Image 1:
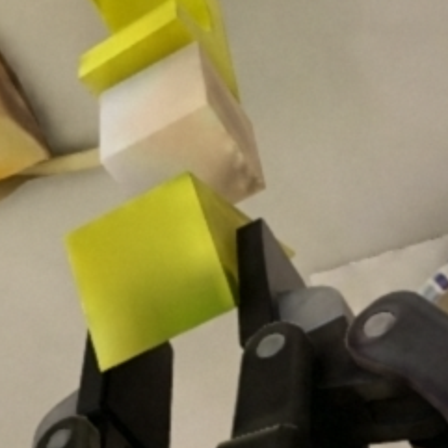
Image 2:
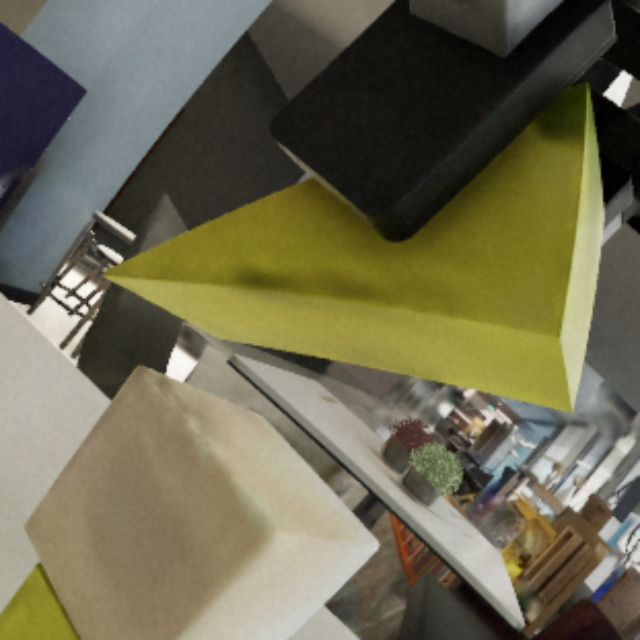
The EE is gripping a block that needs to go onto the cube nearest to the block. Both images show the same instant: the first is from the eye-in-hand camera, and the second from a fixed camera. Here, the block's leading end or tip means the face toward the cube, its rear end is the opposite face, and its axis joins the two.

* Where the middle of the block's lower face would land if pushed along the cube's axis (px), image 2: [254, 433]
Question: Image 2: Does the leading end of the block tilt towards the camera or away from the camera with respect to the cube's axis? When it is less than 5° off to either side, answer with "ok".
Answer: Towards
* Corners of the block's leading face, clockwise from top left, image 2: [101, 275], [559, 337], [572, 413], [219, 339]
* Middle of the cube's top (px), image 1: [185, 176]
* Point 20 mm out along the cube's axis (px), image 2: [373, 332]
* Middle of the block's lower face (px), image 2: [334, 336]
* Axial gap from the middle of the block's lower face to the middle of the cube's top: 0.0166 m
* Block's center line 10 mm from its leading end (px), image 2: [354, 265]
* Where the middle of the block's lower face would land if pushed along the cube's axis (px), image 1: [186, 199]
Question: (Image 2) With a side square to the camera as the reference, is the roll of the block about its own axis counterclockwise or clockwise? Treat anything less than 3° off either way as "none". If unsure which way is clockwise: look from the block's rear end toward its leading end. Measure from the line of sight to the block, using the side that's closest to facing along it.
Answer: Clockwise
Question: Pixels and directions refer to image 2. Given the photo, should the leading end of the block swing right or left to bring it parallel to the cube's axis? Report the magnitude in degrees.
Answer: 22° left
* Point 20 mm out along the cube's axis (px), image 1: [192, 231]
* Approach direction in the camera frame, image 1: [-0.13, -0.68, 0.72]
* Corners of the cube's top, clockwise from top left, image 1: [96, 161], [208, 101], [269, 189], [165, 242]
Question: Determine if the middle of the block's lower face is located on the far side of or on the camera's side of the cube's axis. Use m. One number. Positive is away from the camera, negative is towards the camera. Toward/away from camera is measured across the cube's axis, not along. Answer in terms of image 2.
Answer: 0.0058
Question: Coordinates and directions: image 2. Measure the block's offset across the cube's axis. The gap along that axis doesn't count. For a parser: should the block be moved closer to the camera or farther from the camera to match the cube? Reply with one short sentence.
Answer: It should be moved closer to the camera.
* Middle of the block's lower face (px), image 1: [192, 245]
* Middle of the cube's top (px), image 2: [268, 458]
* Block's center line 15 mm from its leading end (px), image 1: [212, 305]
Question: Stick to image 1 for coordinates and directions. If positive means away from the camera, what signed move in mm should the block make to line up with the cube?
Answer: -6.8 mm
